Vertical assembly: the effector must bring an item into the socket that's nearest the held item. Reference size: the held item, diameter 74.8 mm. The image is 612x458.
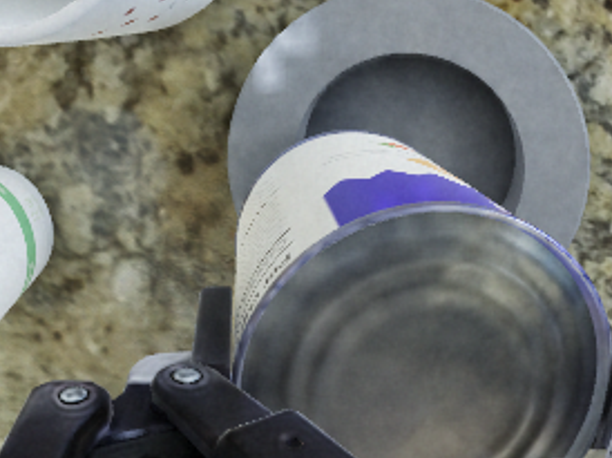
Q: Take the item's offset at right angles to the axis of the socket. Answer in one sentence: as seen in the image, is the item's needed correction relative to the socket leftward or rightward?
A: Its needed correction is rightward.

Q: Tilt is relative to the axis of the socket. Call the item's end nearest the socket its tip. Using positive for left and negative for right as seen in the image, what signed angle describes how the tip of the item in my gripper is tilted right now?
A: 13.4°

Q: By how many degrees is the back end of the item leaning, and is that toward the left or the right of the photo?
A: 13.4°, toward the right.

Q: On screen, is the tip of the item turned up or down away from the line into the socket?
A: down

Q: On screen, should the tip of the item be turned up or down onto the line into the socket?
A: up

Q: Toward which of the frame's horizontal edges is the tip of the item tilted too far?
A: Toward the bottom edge

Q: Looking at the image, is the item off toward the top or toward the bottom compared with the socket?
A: It's off toward the bottom of the image.

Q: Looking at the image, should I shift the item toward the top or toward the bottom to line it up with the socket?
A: Shift it toward the top of the image.
